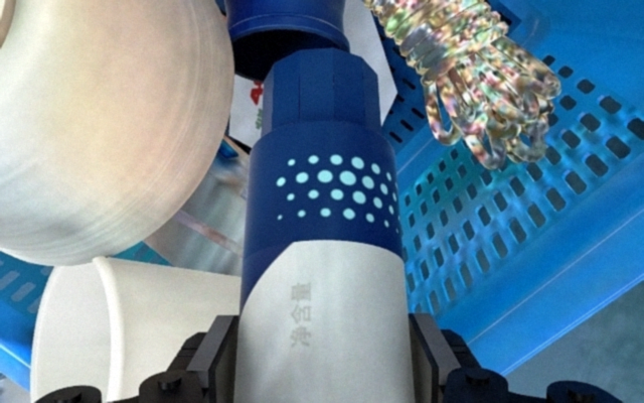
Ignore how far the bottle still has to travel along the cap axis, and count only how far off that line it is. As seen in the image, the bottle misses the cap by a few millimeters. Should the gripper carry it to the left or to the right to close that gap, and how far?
To the left, 13 mm
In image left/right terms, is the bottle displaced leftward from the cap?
No
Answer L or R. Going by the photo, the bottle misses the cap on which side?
R
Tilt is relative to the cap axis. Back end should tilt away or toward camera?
away
